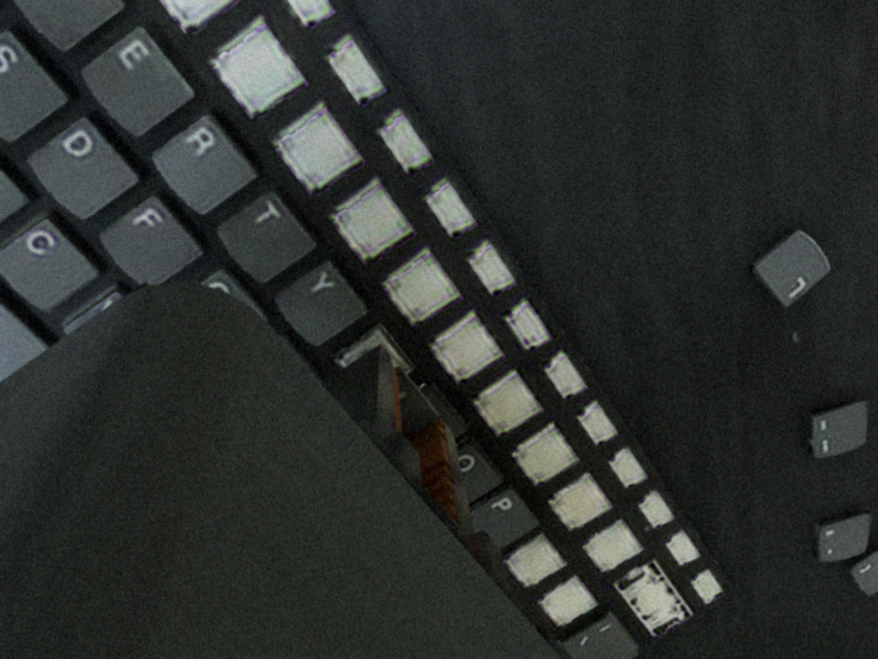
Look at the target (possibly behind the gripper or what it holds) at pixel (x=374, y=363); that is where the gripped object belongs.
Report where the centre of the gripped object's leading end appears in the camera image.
(391, 409)

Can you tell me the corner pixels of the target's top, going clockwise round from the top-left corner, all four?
(331, 358), (381, 325), (415, 368), (367, 400)

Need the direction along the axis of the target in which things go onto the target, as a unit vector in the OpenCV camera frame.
[-0.19, -0.44, 0.88]

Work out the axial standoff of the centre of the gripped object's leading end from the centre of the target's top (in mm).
14.1

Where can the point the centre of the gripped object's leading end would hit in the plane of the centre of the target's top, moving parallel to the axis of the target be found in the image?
(382, 377)

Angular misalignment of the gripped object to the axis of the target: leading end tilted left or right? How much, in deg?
7 degrees right

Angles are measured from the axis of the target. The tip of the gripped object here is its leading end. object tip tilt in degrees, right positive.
7

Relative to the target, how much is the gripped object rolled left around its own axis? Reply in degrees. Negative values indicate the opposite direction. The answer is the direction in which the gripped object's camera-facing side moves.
1

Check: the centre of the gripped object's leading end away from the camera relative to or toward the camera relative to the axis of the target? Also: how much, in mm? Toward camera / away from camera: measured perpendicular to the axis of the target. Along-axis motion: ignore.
4.0 mm away
